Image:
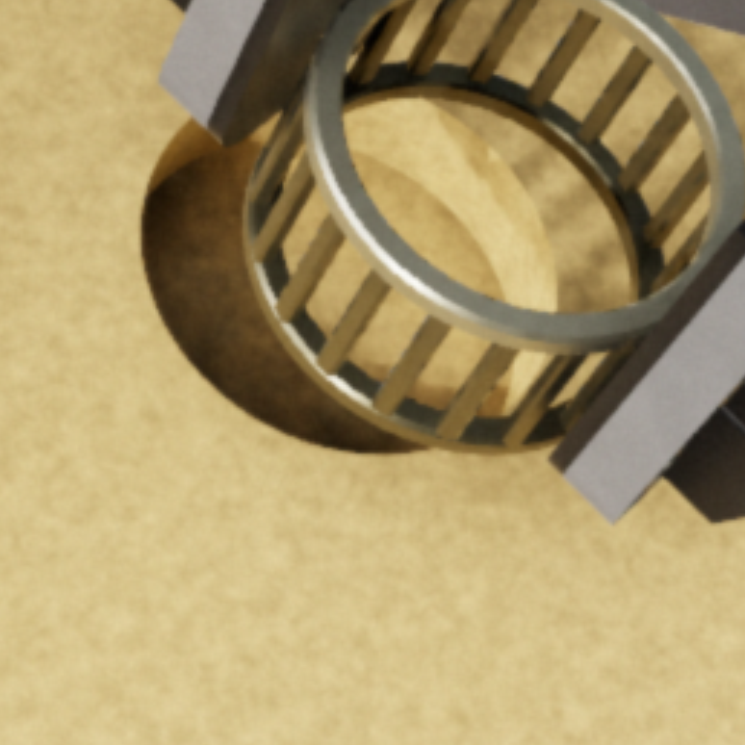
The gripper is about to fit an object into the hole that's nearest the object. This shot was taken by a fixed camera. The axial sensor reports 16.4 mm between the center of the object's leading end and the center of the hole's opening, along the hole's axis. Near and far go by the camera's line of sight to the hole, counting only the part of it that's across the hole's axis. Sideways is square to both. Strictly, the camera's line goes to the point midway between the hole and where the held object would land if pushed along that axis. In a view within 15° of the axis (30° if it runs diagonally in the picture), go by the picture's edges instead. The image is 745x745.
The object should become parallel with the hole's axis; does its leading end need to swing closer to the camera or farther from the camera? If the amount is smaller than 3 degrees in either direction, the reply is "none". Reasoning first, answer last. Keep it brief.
Leading end at (453, 259)
10 mm back along its center line: (498, 192)
If it were straight, that would be at (496, 194)
The difference has a component of 2.6 px farther from the camera
At about 11.02 px/mm, that's 2.6 / 11.02 = 0.2 mm
Its back end leans asin(0.2 / 10) = 1° that way, so its leading end points closer to the camera
So: none

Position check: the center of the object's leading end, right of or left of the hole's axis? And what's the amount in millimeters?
right, 6.8 mm

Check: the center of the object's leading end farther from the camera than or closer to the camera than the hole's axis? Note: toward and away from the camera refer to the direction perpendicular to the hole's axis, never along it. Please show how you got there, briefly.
Leading end at (453, 259), hole at (352, 258)
Gap along the axis ≈ 16.4 mm
Pushed straight in, it lands at (389, 357)
Its miss has a component of 64.5 px closer to the camera
Scale that way ≈ 10.4 px/mm
Offset = 64.5 / 10.4 = 6.2 mm
So: closer

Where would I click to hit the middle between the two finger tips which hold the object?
(490, 195)

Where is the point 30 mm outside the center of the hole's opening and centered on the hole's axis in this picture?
(470, 63)

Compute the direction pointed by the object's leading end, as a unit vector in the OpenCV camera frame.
[-0.34, 0.50, 0.80]
